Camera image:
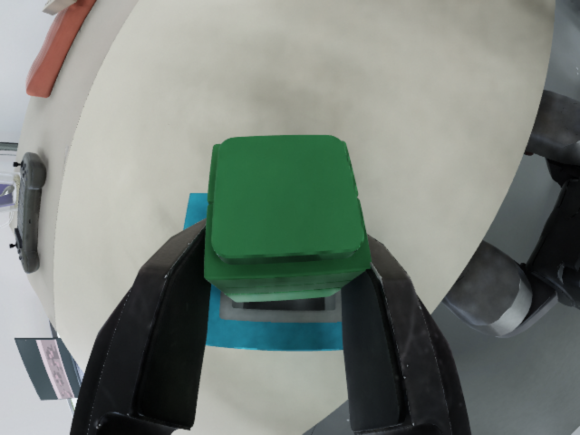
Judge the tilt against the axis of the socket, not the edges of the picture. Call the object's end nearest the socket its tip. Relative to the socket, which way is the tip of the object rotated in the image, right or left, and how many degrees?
Left, 2 degrees
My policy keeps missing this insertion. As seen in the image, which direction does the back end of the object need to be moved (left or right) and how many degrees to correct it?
Left, 2 degrees
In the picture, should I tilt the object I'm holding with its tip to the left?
No
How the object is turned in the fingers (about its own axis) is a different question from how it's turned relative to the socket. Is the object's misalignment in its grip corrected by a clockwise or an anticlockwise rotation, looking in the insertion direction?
Clockwise
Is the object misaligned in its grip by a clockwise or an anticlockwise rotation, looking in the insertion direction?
Anticlockwise
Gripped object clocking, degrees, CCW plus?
+6°
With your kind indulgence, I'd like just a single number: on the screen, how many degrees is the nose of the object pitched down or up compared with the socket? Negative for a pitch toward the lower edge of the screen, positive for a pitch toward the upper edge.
-2°
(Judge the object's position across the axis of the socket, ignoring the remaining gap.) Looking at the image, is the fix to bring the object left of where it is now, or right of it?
The fix is to bring it right.
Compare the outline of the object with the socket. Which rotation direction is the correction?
Clockwise
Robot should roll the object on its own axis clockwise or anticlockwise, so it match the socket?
clockwise
